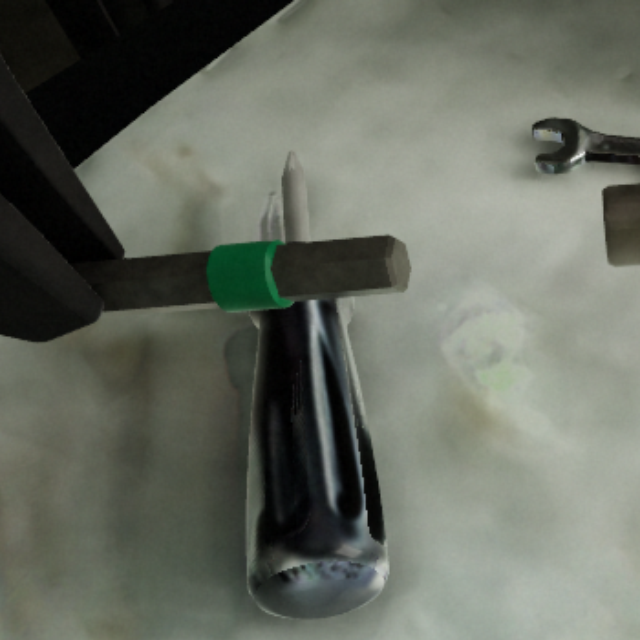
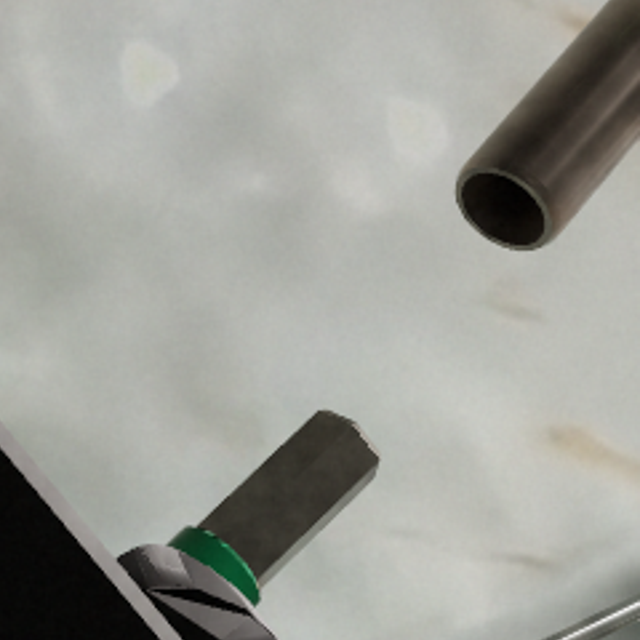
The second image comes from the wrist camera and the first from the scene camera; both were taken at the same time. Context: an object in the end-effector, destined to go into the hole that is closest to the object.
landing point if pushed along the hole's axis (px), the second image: (522, 237)
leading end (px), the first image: (401, 263)
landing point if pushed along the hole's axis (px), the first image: (606, 248)
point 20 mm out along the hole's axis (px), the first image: (475, 237)
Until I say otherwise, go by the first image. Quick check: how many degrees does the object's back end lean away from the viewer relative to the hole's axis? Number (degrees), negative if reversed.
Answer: 6
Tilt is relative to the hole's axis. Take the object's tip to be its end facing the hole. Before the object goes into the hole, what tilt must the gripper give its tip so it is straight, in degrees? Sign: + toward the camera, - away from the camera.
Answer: -6°
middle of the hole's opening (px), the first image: (605, 227)
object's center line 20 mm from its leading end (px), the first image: (275, 274)
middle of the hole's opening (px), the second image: (502, 209)
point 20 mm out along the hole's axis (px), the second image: (393, 336)
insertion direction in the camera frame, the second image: [0.65, -0.70, 0.29]
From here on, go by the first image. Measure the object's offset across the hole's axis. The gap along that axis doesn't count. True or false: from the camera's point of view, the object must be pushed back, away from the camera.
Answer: True
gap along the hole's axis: 31.1 mm
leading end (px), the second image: (351, 439)
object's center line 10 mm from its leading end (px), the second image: (283, 505)
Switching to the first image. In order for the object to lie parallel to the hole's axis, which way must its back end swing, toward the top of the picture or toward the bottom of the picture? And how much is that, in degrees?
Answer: 1° up
